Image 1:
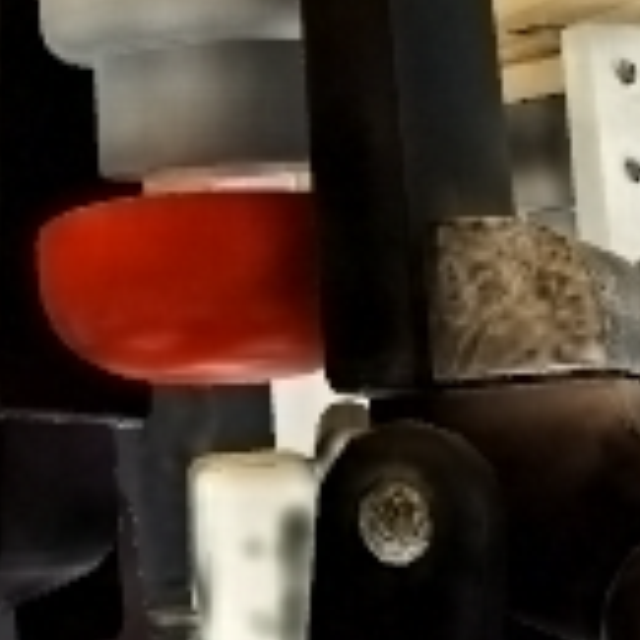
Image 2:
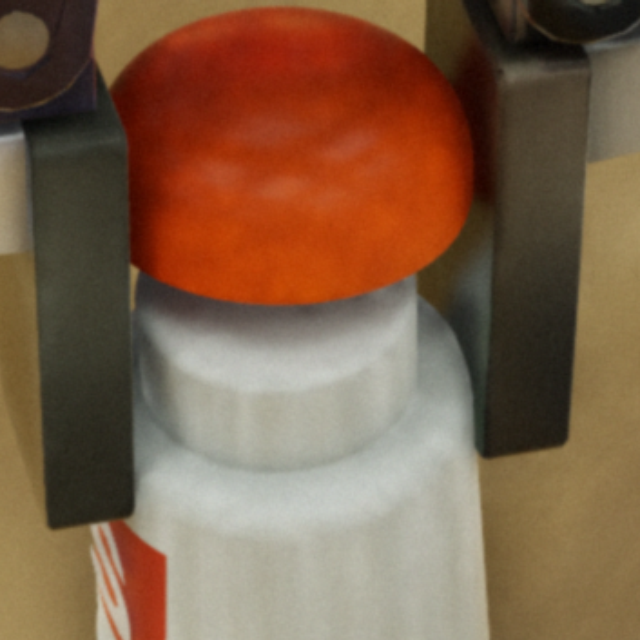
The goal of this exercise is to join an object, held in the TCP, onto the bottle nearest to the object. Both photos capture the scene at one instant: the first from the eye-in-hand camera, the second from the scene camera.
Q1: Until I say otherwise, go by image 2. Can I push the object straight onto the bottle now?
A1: Not yet. Tilt the object's tail end 2 degrees left and 9 degrees to the near side, pivoting on its leading end. Move the object 0.8 mm left and 4.8 mm to the near side. Then push it straight on.
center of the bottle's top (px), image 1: [228, 172]
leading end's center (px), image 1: [221, 226]
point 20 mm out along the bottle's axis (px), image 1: [242, 415]
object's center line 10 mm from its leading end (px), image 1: [226, 352]
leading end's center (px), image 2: [280, 196]
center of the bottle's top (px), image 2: [274, 283]
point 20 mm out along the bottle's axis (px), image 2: [264, 90]
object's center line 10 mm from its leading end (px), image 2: [280, 86]
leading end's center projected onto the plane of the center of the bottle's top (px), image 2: [282, 238]
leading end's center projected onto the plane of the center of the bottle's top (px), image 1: [218, 169]
